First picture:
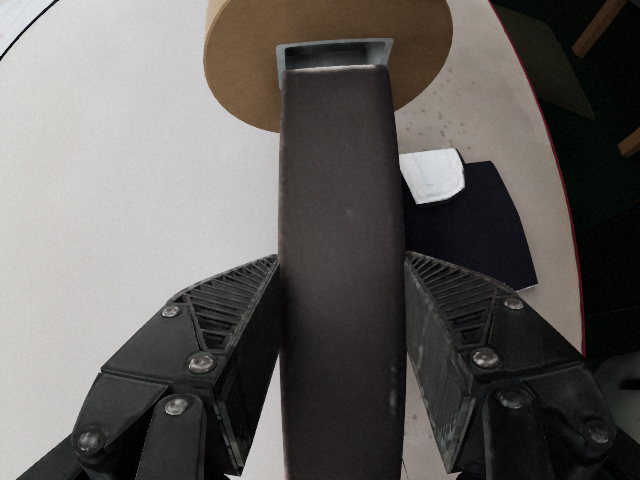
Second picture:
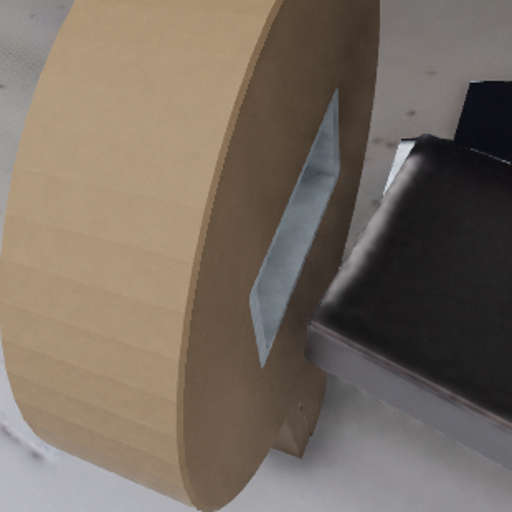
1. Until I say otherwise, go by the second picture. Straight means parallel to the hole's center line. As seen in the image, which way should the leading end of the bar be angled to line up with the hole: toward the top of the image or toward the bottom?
bottom

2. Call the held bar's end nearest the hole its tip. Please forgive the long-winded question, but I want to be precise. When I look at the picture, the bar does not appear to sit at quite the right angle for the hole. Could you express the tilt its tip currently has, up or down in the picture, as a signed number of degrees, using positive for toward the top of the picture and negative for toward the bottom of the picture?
+13.1°

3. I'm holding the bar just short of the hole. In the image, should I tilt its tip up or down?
Down

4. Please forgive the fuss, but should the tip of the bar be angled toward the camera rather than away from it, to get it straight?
No

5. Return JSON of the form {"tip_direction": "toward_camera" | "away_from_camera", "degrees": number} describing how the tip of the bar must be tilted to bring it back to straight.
{"tip_direction": "away_from_camera", "degrees": 2.5}

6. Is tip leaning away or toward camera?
toward

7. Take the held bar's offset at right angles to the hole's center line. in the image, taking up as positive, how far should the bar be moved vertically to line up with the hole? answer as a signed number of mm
+1 mm
